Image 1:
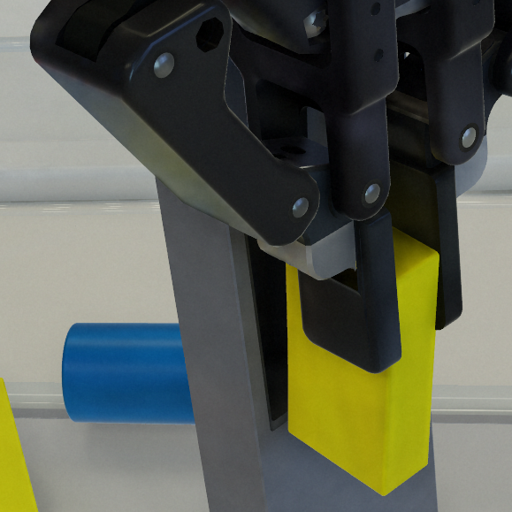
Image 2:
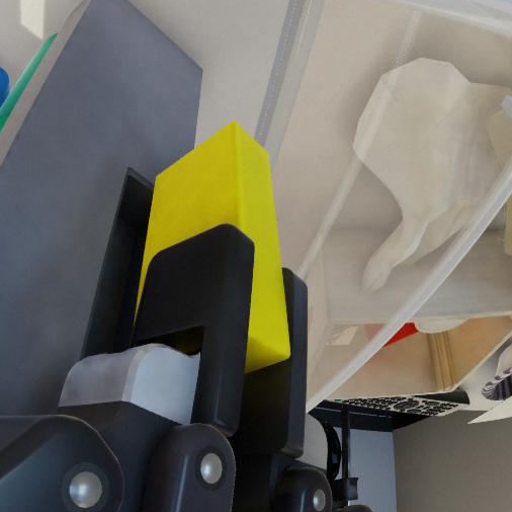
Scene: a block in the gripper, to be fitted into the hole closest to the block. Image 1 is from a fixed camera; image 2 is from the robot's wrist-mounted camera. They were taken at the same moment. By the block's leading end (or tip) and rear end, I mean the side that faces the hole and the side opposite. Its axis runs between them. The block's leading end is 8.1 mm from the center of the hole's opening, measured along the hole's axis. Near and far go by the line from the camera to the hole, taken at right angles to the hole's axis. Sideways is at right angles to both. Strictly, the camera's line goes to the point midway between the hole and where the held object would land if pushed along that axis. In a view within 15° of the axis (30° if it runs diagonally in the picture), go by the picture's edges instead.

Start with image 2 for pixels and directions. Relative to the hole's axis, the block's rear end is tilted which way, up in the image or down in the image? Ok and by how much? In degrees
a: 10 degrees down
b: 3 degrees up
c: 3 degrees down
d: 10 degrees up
b
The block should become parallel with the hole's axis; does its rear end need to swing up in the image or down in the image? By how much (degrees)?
Down, 3 degrees
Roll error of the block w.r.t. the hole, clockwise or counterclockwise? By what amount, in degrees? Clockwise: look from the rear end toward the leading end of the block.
Clockwise, 2 degrees
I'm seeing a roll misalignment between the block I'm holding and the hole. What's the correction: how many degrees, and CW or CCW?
2° CCW
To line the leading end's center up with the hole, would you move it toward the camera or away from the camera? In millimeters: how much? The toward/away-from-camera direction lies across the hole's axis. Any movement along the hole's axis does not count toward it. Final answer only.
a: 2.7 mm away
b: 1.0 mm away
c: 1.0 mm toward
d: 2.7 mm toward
d
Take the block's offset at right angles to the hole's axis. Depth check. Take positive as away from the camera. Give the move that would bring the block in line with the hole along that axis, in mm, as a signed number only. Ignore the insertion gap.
-2.7
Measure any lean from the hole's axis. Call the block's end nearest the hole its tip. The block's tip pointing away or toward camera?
toward
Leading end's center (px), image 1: (308, 316)
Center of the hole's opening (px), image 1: (288, 291)
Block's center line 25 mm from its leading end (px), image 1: (396, 371)
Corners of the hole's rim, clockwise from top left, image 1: (241, 191), (306, 150), (330, 380), (272, 422)
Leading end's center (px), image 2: (163, 274)
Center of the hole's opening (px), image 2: (134, 286)
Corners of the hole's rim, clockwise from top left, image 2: (127, 172), (175, 208), (144, 421), (74, 394)
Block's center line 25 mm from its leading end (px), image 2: (246, 228)
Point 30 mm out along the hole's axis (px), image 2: (228, 243)
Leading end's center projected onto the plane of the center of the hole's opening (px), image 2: (141, 284)
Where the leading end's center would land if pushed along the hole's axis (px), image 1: (282, 301)
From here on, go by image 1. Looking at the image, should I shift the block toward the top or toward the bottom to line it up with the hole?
Shift it toward the top of the image.
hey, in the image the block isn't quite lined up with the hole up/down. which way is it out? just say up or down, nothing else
down
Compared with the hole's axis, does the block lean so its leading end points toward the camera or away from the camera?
Toward
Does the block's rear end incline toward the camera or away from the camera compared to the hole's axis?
Away
